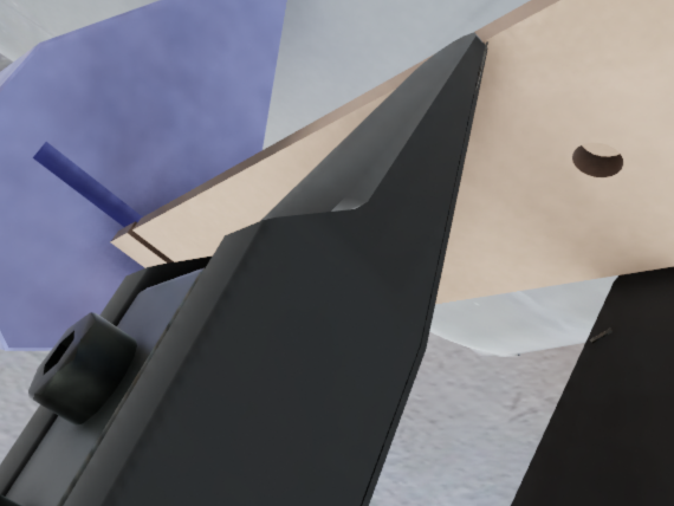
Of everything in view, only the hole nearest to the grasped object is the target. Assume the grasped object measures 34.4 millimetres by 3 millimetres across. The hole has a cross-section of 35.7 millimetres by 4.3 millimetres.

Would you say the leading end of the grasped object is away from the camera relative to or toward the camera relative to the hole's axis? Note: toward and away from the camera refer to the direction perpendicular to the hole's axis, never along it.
Away

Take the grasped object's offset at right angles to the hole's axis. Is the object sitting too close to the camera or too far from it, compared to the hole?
Too far

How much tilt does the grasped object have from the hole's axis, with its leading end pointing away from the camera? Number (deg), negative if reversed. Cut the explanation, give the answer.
2.9

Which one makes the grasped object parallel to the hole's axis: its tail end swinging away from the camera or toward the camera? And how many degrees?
Away, 2.9°

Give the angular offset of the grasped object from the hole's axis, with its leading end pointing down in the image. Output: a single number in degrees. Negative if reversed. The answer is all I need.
9.4

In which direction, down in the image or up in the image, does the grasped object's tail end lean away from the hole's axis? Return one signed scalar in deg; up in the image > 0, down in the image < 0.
9.4

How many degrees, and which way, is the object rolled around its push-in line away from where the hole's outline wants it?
2.6° clockwise.

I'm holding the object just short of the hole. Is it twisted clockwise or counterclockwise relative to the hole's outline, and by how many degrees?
Clockwise, 2.6 degrees.
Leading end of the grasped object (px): (180, 285)
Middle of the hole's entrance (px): (112, 205)
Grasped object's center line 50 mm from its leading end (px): (312, 243)
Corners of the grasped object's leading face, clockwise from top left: (118, 230), (243, 324), (237, 335), (110, 242)
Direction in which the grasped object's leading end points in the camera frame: [-0.61, 0.19, 0.77]
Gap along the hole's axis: 6.0 mm
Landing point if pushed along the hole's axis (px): (167, 284)
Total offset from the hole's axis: 21.1 mm
